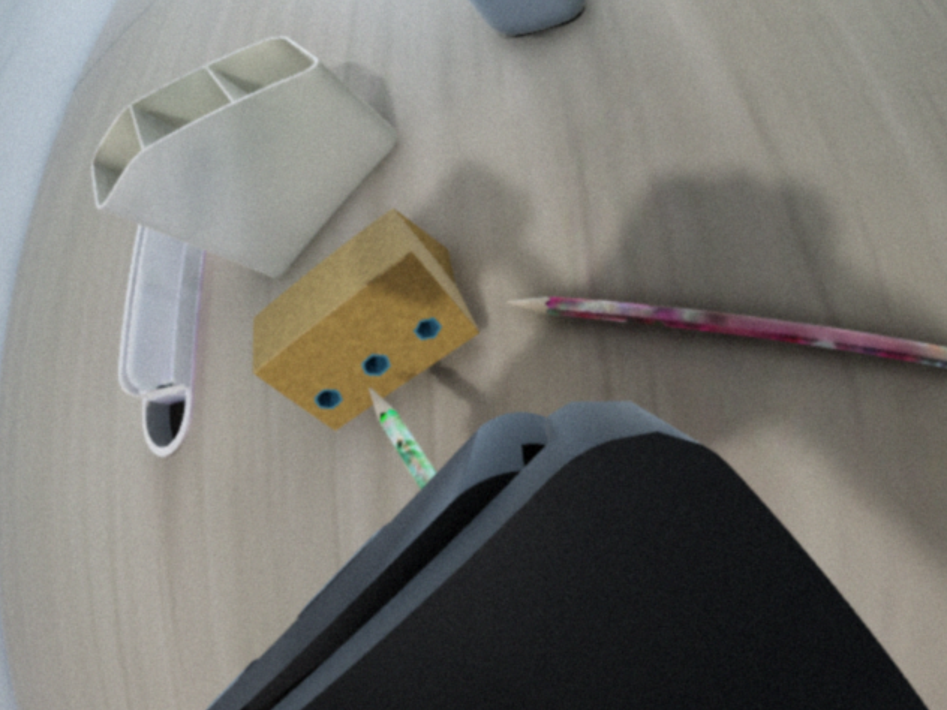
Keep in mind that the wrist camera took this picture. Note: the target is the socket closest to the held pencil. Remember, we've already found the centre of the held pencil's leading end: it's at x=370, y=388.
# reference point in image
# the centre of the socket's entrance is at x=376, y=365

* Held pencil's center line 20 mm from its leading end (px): x=389, y=420
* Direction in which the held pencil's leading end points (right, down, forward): [-0.48, -0.56, 0.68]
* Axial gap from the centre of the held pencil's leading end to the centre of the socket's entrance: 14 mm
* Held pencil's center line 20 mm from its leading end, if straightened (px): x=379, y=428
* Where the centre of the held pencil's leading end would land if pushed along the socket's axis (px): x=364, y=363

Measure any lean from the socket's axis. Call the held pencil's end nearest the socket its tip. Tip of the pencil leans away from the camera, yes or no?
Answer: Yes

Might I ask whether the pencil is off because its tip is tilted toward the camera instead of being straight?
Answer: No

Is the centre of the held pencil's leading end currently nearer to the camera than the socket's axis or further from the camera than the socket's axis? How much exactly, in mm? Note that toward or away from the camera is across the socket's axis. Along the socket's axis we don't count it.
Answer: 2 mm nearer

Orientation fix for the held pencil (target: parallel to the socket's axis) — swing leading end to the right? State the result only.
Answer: Yes

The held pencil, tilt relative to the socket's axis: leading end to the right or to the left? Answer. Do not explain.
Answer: Left
